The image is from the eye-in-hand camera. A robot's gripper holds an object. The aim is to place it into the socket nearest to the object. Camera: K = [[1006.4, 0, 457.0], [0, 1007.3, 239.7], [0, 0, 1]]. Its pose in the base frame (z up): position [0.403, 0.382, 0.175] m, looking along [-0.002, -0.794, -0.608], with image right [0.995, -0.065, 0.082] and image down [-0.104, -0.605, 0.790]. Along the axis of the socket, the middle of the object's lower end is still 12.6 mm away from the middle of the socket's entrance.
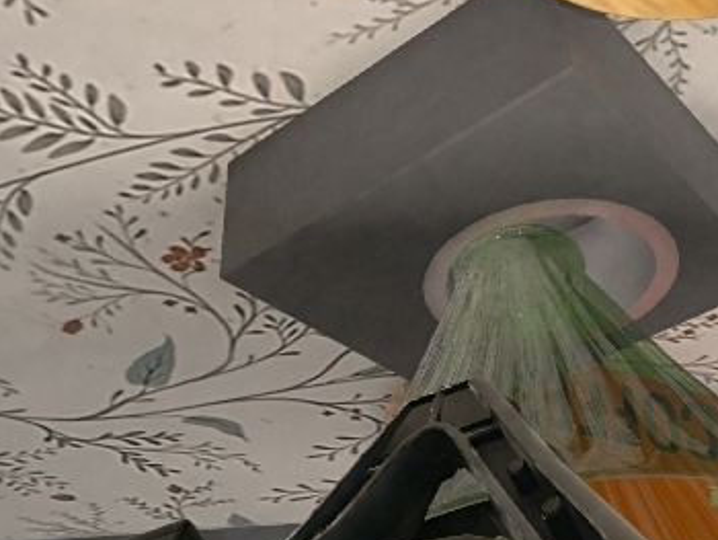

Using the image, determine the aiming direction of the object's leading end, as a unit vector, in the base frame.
[-0.01, -0.13, -0.99]

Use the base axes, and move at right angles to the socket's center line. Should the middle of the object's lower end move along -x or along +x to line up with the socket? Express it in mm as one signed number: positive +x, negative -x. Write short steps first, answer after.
Move right ≈ 7.5 mm, along [1.00, 0.09, 0.00]
Move farther from the camera ≈ 24.5 mm, along [0.09, -1.00, 0.00]
x: 7.5 × 1.0 + 24.5 × 0.09 = 9.7 mm
Answer: 9.7

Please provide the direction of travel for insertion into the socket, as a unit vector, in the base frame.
[0.00, 0.00, -1.00]

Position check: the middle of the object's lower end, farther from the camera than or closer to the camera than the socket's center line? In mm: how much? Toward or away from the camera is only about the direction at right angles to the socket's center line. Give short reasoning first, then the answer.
Leading end at (516, 270), socket at (551, 281)
Gap along the axis ≈ 12.6 mm
Pushed straight in, it lands at (509, 225)
Its miss has a component of 61.9 px closer to the camera
Scale that way ≈ 2.53 px/mm
Offset = 61.9 / 2.53 = 24.5 mm
Answer: closer, 24.5 mm

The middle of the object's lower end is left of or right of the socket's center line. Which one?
left

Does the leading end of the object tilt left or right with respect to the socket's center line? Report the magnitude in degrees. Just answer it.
left, 1°

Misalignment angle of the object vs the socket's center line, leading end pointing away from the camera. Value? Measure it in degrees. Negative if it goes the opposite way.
8

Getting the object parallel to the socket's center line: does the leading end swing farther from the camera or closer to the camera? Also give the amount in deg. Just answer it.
closer, 8°
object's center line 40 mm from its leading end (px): (542, 423)
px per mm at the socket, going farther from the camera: 2.3
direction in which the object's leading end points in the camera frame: [-0.08, -0.70, 0.71]
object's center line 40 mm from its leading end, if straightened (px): (540, 438)
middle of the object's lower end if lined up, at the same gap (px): (558, 325)
